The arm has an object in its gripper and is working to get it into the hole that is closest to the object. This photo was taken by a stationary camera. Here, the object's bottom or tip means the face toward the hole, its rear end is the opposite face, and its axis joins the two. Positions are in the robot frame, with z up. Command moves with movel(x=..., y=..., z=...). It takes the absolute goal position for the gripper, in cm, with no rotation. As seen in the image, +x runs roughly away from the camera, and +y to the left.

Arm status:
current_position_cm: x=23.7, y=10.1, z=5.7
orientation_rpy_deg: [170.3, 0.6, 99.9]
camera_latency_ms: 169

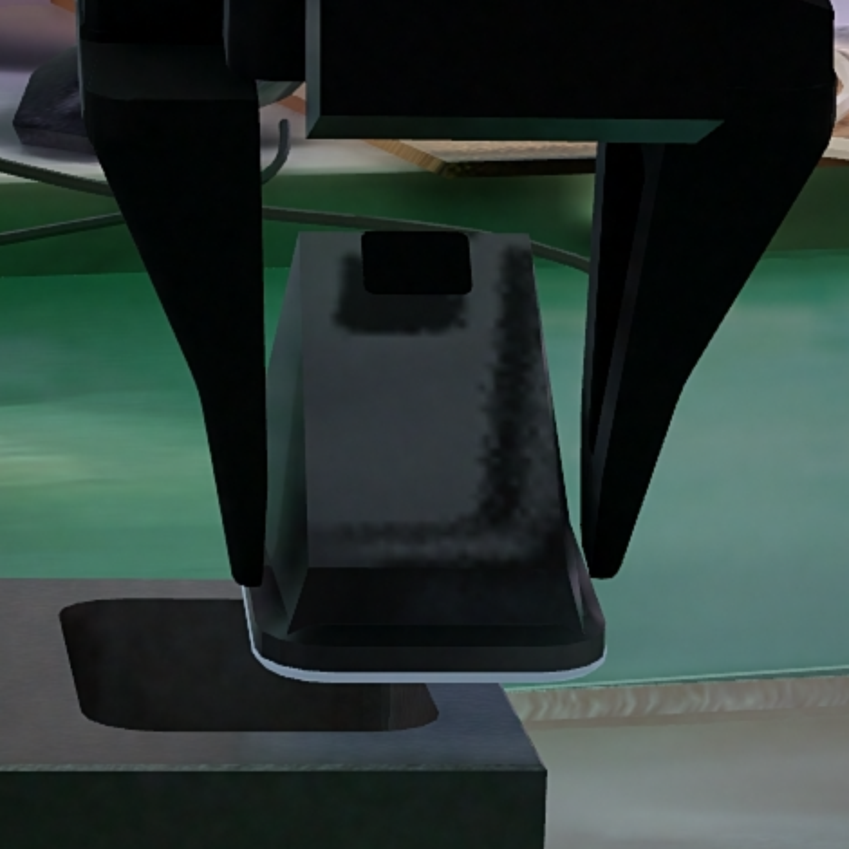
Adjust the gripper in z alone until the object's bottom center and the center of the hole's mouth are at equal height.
movel(x=23.7, y=10.1, z=4.7)
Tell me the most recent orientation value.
[170.3, 0.6, 99.9]
